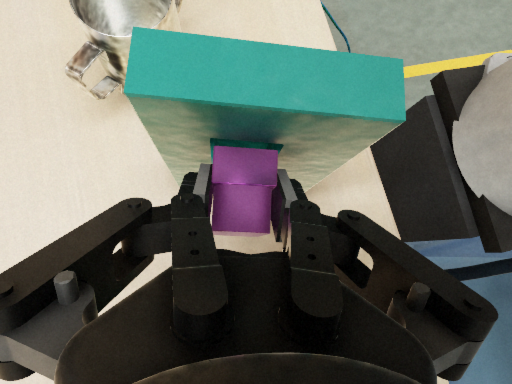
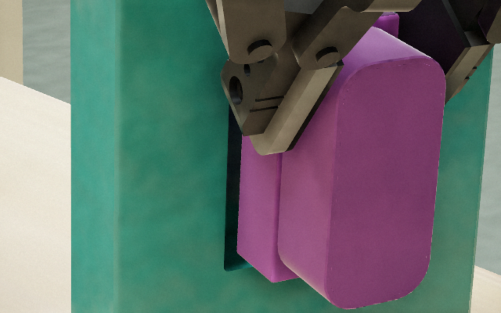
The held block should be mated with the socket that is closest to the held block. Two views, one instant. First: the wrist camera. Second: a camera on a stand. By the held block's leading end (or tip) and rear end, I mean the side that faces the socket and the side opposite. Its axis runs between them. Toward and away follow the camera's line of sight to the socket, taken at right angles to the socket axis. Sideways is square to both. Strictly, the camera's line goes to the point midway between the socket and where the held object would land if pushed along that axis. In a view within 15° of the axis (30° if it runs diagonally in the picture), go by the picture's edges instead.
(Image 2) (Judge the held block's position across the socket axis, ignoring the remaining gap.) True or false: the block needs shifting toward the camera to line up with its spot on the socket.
False
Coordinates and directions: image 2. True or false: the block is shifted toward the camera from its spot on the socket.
True
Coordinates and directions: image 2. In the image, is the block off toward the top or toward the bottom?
Top
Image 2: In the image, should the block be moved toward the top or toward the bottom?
Bottom
